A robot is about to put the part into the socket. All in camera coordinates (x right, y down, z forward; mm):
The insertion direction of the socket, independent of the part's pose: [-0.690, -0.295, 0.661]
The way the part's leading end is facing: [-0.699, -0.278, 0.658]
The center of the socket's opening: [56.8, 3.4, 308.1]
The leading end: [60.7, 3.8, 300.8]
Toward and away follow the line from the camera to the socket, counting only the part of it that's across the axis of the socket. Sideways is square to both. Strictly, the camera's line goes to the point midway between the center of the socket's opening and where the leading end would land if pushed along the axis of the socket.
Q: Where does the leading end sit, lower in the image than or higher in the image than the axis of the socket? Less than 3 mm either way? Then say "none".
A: none
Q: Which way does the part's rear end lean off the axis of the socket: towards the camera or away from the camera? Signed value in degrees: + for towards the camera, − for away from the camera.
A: 0
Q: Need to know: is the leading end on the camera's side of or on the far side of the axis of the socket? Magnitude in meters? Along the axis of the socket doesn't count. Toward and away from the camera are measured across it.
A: camera's side, 0.0029 m
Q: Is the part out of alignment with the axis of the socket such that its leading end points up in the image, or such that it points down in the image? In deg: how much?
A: down, 1 degree
